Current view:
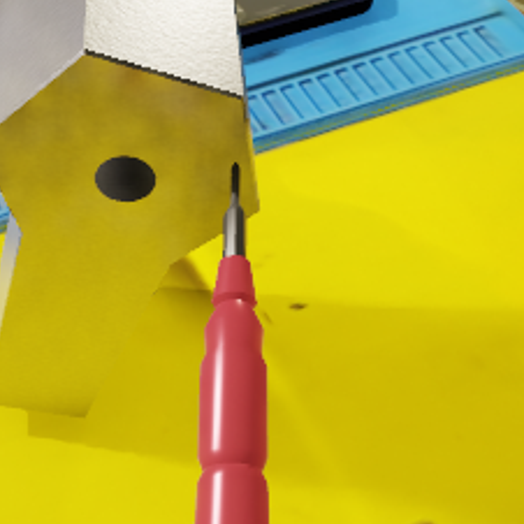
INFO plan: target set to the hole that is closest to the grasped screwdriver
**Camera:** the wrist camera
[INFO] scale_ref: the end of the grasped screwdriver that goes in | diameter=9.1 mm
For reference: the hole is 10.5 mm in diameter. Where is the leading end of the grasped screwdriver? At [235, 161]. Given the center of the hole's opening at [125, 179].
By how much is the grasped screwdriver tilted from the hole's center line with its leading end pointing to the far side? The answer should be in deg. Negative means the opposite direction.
-9.4

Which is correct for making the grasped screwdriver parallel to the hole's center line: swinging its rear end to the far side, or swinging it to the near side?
Near side

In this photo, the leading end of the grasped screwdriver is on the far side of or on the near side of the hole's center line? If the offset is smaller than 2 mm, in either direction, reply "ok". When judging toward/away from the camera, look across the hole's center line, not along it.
Near side

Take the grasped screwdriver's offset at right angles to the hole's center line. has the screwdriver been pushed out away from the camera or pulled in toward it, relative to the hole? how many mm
pulled in toward the camera, 4.8 mm
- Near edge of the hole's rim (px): [122, 155]
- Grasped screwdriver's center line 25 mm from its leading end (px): [234, 291]
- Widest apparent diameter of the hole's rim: 62 px
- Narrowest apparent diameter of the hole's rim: 46 px
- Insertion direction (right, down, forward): [-0.05, -0.83, 0.55]
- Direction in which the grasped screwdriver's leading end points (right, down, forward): [0.02, -0.91, 0.41]
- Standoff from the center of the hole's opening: 1.5 mm
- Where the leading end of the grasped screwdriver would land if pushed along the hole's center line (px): [235, 154]
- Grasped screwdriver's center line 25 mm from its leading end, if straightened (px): [246, 275]
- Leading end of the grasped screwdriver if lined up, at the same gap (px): [125, 186]
